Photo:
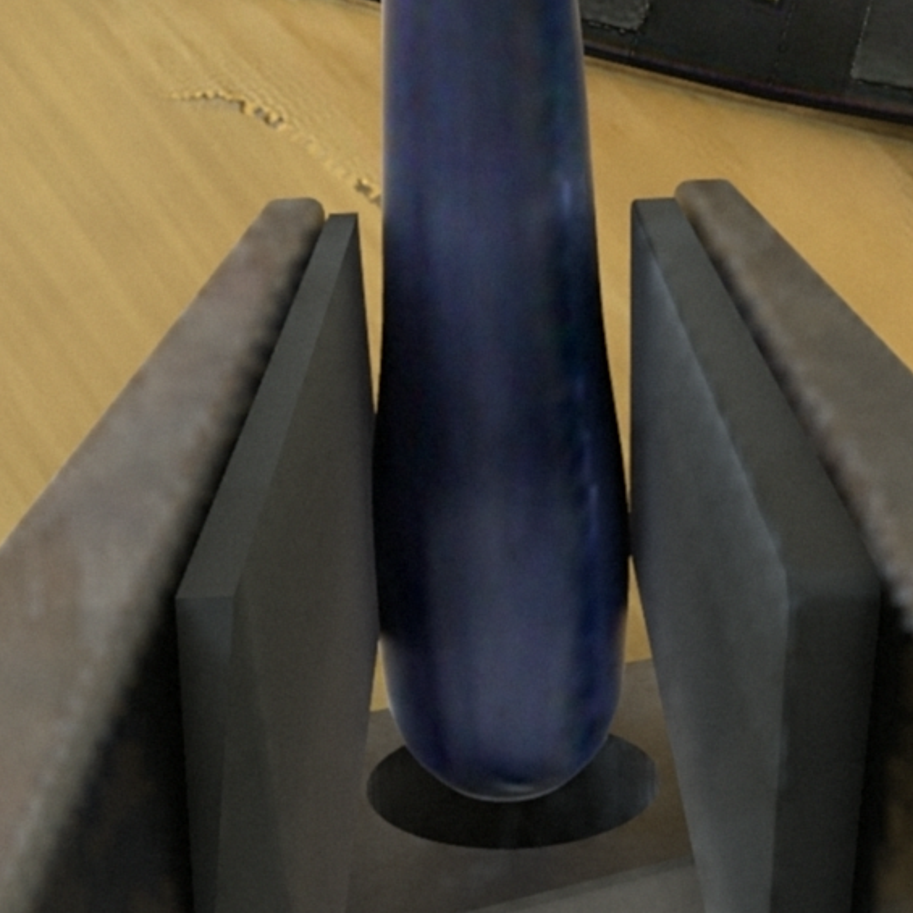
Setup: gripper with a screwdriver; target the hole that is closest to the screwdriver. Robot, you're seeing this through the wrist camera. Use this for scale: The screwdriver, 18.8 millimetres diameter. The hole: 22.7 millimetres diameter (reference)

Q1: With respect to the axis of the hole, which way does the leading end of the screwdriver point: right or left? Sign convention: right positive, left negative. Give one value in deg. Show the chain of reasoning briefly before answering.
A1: Leading end at (509,773)
50 mm back along its center line: (469,93)
If it were straight, that would be at (481,95)
The difference has a component of 11.3 px left
At about 14.82 px/mm, that's 11.3 / 14.82 = 0.8 mm
Its back end leans asin(0.8 / 50) = 1° that way, so its leading end points right
Final answer: +1

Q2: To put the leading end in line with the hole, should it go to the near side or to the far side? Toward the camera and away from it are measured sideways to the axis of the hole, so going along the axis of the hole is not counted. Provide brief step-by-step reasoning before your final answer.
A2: Leading end at (509,773), hole at (512,777)
Gap along the axis ≈ 1.2 mm
Pushed straight in, it lands at (509,788)
Its miss has a component of 10.2 px to the near side
Scale that way ≈ 5.72 px/mm
Offset = 10.2 / 5.72 = 1.8 mm
Final answer: Far side

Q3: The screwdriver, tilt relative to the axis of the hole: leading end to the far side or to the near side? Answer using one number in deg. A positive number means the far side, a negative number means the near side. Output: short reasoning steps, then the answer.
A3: If it were straight, the screwdriver would be seen about 65° from end-on
It's seen about 61° from end-on
Its back end leans 65 - 61 = 4° to the near side, so its leading end points to the far side
Final answer: +4
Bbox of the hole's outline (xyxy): [366, 720, 659, 848]
